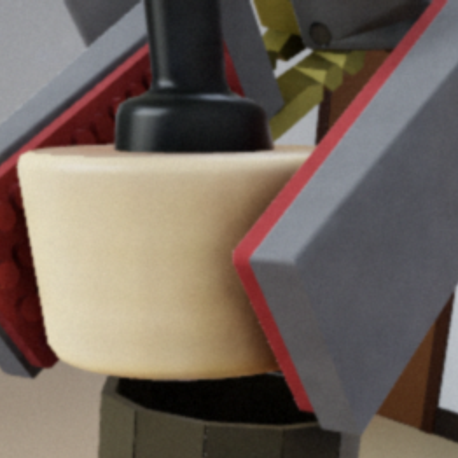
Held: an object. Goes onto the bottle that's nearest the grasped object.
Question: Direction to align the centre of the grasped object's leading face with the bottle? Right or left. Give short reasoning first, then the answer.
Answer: Bottom at (214, 336), bottle at (238, 393)
Gap along the axis ≈ 6.5 mm
Pushed straight on, it lands at (211, 387)
Its miss has a component of 27.3 px left
Scale that way ≈ 8.22 px/mm
Offset = 27.3 / 8.22 = 3.3 mm
Answer: right
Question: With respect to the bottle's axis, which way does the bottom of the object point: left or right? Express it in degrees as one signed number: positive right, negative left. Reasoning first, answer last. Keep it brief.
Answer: Bottom at (214, 336)
30 mm back along its center line: (189, 74)
If it were straight, that would be at (234, 81)
The difference has a component of 44.5 px left
At about 9.29 px/mm, that's 44.5 / 9.29 = 4.8 mm
Its top leans asin(4.8 / 30) = 9° that way, so its bottom points right
Answer: +9
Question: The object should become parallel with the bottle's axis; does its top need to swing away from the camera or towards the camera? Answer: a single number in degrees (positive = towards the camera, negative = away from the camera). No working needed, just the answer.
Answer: -6
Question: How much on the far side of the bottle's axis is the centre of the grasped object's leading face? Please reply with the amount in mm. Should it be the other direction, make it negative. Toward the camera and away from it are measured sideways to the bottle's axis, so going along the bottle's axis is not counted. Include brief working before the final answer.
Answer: Bottom at (214, 336), bottle at (238, 393)
Gap along the axis ≈ 6.5 mm
Pushed straight on, it lands at (211, 387)
Its miss has a component of 3.7 px away from the camera
Scale that way ≈ 1.83 px/mm
Offset = 3.7 / 1.83 = 2.0 mm
Answer: +2.0
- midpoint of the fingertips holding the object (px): (134, 314)
